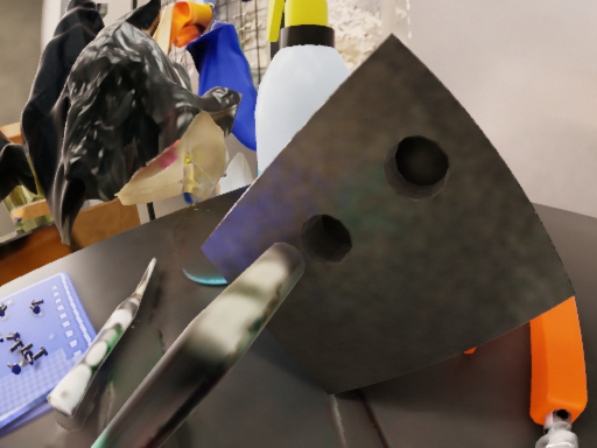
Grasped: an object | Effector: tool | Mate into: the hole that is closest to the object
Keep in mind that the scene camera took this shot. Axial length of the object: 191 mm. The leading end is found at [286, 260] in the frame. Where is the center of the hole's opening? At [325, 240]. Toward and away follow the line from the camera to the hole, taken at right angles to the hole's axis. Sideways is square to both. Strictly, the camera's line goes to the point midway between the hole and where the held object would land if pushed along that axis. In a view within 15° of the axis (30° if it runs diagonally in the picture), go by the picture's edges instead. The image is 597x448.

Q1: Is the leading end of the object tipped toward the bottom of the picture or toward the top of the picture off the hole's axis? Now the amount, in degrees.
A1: 4° up

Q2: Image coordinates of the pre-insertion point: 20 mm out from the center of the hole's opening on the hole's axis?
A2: [294, 271]

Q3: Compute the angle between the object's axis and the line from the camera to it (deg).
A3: 45

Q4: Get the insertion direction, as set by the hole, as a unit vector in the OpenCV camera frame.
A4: [0.47, -0.35, 0.81]

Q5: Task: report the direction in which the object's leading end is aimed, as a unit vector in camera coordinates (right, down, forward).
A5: [0.44, -0.43, 0.79]

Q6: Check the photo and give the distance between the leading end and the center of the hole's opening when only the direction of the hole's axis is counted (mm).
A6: 19.5

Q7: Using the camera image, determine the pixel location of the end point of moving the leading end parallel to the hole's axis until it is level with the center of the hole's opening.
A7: [318, 232]
